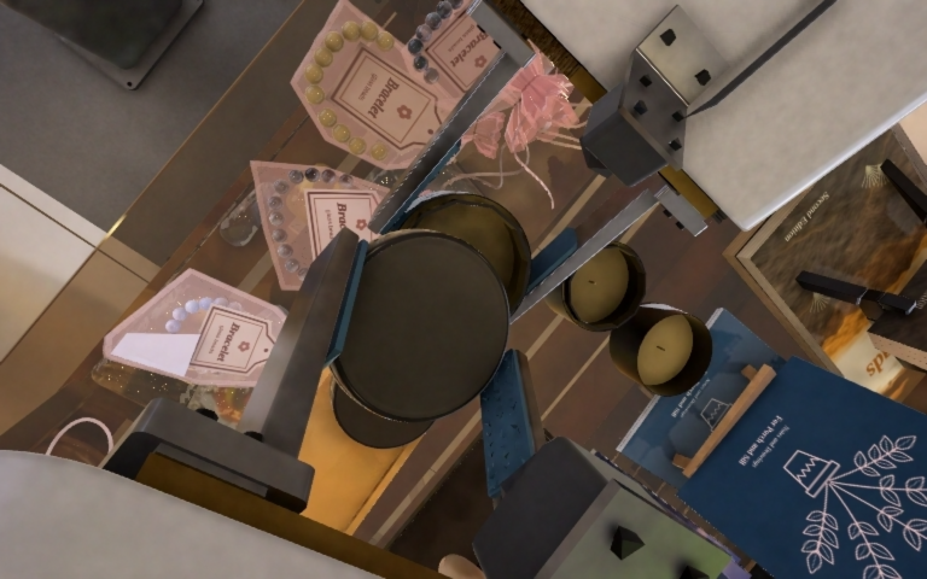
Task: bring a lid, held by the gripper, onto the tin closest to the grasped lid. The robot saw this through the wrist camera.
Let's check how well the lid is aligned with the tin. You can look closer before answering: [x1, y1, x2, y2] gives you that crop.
[100, 90, 540, 530]
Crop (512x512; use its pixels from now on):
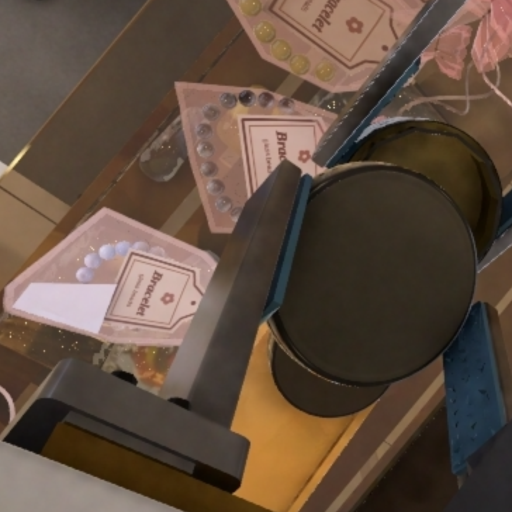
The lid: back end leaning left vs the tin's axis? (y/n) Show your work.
Leading end at [369, 272]
10 mm back along its center line: [381, 277]
If it were straight, that would be at [375, 281]
The difference has a component of 6.9 px right
At about 3.43 px/mm, that's 6.9 / 3.43 = 2.0 mm
Its back end leans asin(2.0 / 10) = 12° that way, so its leading end points left
So: no
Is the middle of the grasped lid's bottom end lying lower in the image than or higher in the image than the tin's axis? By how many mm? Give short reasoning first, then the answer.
Leading end at [369, 272], tin at [425, 210]
Gap along the axis ≈ 30.0 mm
Pushed straight on, it lands at [356, 250]
Its miss has a component of 36.2 px down in the image
Scale that way ≈ 2.75 px/mm
Offset = 36.2 / 2.75 = 13.2 mm
So: 13.2 mm lower
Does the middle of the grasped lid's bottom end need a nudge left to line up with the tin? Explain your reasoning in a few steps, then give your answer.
Leading end at [369, 272], tin at [425, 210]
Gap along the axis ≈ 30.0 mm
Pushed straight on, it lands at [356, 250]
Its miss has a component of 69.9 px left
Scale that way ≈ 2.77 px/mm
Offset = 69.9 / 2.77 = 25.2 mm
So: no
